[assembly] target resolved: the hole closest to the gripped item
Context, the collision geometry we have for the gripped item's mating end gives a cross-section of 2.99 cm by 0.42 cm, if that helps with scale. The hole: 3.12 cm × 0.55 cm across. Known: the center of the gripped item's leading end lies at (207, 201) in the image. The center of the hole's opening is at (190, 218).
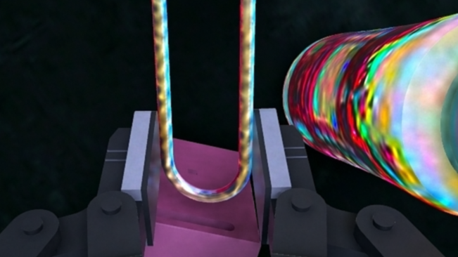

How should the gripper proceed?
Tilt the gripped item's rear end 16° right and 3° farther from the camera, pivoting on its leading end. Roll it 13° counterclockwise, as seen from its rear end. Move the gripped item 4.0 mm left and 2.8 mm farther from the camera. Then slide it straight in.

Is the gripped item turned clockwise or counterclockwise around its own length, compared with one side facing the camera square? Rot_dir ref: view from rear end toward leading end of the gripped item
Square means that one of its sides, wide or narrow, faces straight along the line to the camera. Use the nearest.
clockwise

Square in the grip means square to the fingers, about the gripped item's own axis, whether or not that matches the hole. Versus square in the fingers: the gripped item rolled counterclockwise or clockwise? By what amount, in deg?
clockwise, 14°

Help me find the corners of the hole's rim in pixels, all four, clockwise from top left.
(146, 205), (234, 223), (235, 232), (145, 213)

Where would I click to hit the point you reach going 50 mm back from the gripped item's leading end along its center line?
(200, 54)

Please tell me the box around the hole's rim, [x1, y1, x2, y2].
[145, 205, 235, 232]

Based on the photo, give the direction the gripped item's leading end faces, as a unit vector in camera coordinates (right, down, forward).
[0.05, 0.91, 0.41]

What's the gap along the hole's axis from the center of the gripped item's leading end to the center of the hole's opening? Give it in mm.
9.7 mm

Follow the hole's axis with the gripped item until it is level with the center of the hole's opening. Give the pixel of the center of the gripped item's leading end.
(200, 225)
